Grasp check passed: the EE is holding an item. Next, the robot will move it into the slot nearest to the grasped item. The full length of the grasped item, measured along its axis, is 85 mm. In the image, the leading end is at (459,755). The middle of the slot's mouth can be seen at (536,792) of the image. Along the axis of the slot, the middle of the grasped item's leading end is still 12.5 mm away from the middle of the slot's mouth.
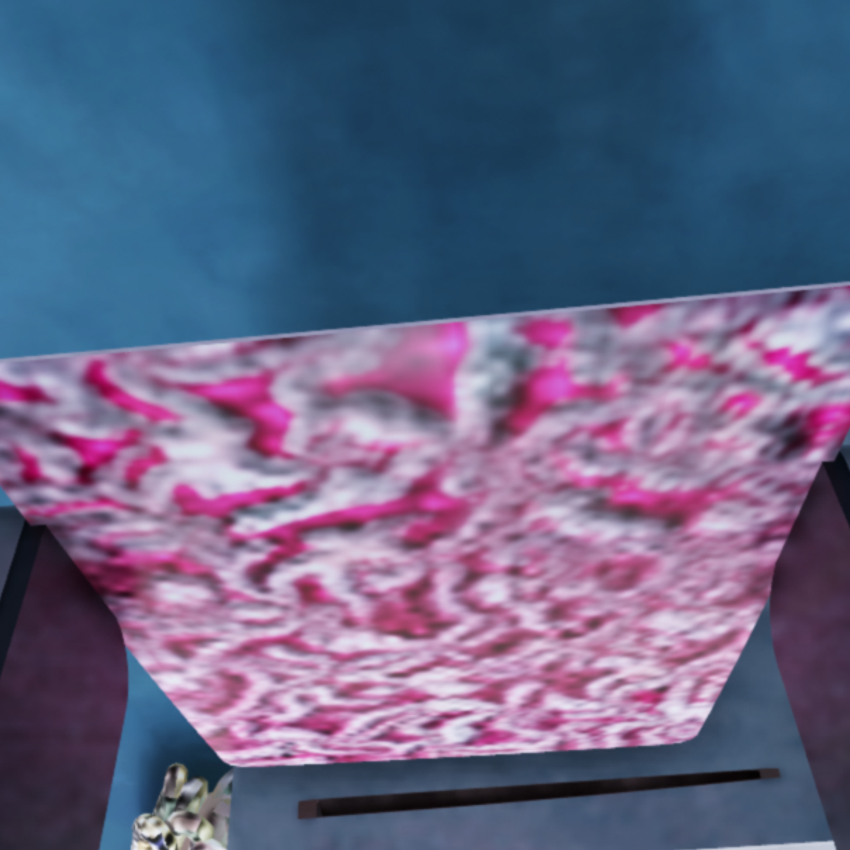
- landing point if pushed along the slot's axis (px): (466,800)
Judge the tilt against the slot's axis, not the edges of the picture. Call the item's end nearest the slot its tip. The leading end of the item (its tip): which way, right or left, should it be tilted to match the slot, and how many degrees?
Right, 1.5°
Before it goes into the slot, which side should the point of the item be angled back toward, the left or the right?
It should be angled back toward the right.
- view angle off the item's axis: 16.3°
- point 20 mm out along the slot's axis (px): (532,715)
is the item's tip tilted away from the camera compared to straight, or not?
yes
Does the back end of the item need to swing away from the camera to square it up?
Yes
